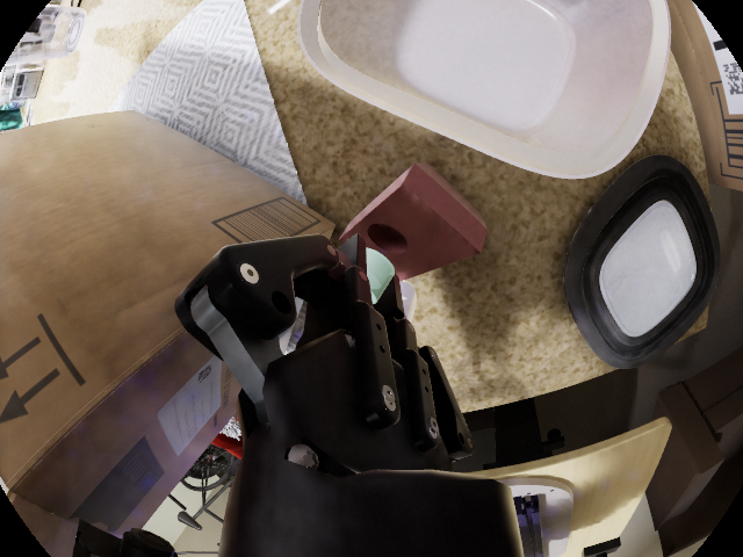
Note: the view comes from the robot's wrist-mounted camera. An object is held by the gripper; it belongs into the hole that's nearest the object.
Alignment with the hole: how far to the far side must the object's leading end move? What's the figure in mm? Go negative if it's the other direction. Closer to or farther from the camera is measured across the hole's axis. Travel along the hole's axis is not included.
2

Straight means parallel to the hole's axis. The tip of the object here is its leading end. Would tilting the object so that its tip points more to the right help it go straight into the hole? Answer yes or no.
no

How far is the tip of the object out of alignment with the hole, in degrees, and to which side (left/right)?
5.3 degrees, right
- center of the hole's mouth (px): (387, 239)
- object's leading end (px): (376, 262)
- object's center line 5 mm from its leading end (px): (371, 268)
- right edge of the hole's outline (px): (406, 250)
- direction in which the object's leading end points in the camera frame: [0.52, -0.76, 0.39]
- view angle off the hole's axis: 58.2°
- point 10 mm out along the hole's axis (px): (380, 252)
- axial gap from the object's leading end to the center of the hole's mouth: 18 mm
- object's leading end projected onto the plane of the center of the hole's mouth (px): (389, 238)
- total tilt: 5.3°
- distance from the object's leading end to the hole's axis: 2 mm
